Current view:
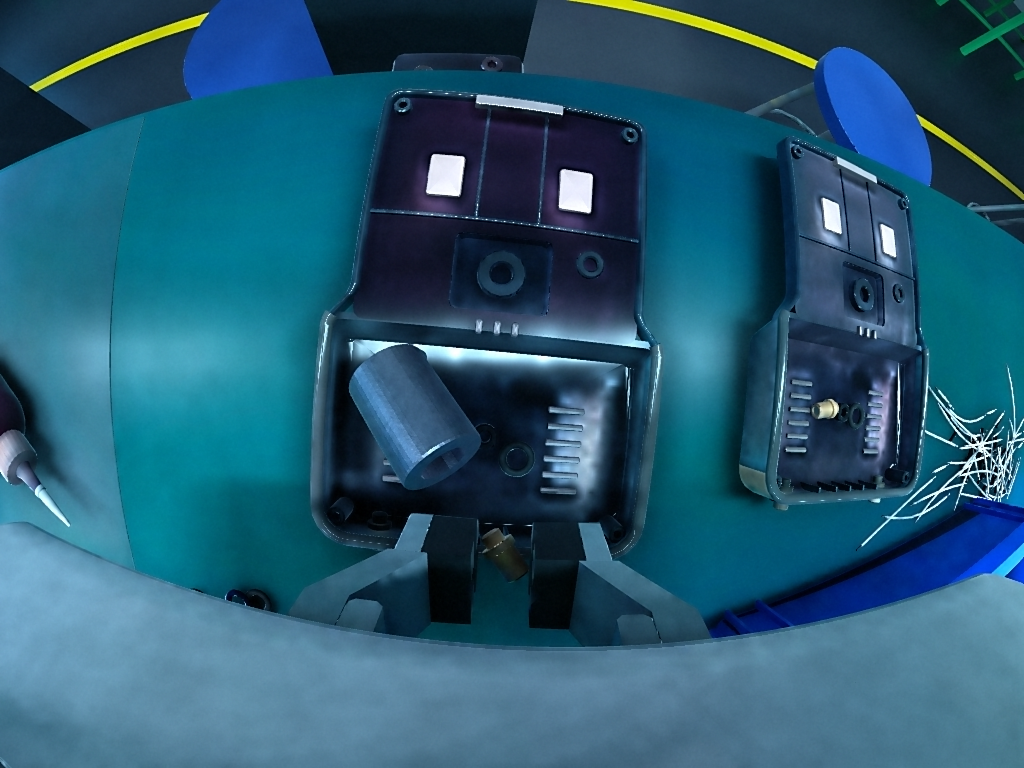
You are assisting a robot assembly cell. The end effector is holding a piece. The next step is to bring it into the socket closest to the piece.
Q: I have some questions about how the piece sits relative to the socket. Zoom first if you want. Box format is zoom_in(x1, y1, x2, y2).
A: zoom_in(370, 440, 600, 670)
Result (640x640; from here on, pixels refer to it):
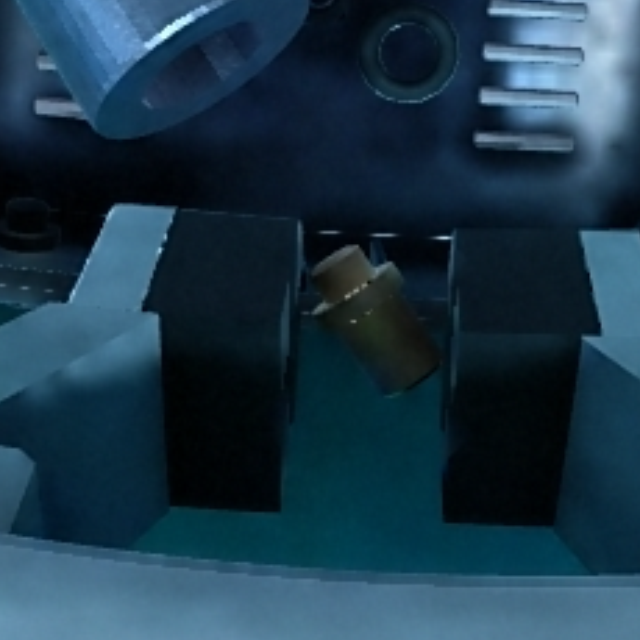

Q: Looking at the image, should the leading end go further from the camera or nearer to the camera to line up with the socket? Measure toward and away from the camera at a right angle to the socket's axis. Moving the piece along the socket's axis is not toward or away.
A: Further

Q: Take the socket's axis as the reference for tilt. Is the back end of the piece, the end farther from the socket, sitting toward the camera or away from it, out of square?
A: Away from it

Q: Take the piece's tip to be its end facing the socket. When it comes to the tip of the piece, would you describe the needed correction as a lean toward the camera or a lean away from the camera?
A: Away
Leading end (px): (330, 257)
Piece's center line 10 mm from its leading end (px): (400, 359)
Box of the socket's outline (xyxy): [143, 20, 265, 108]
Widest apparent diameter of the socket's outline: 143 px
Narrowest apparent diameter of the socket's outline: 46 px
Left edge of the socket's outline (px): (144, 105)
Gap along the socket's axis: 20 mm
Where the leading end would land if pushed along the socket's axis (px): (197, 62)
